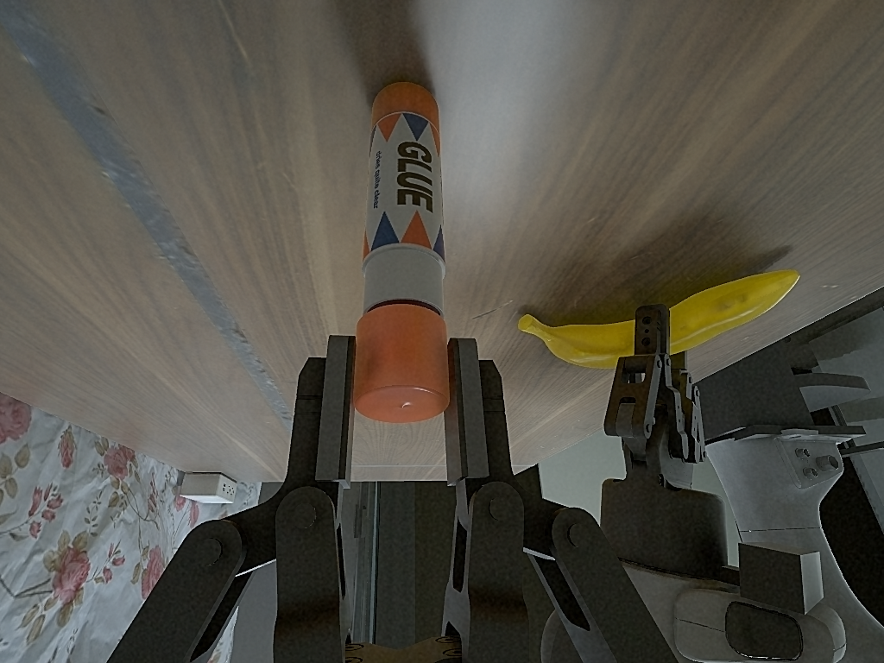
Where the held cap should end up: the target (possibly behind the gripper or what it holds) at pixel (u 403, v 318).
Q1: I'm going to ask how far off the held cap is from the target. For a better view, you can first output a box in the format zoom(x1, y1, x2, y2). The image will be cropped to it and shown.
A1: zoom(330, 280, 510, 460)
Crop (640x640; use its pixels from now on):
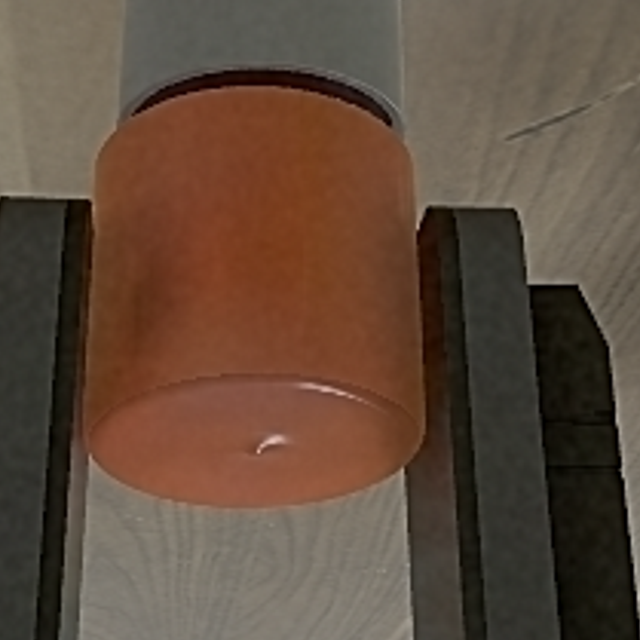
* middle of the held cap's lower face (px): [255, 180]
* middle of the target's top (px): [262, 138]
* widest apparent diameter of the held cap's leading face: 320 px
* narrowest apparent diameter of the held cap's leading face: 175 px
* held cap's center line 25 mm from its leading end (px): [255, 452]
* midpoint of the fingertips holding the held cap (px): [256, 322]
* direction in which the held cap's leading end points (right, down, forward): [-0.05, -0.84, 0.54]
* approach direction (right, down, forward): [-0.03, -0.89, 0.45]
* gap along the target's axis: 3.8 mm
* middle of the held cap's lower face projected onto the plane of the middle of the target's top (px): [256, 140]

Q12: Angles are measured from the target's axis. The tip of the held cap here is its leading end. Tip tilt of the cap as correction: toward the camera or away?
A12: As correction, the tip should be tilted 6° toward the camera.

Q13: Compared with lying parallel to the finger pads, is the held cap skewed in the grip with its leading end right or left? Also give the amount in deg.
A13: 0°
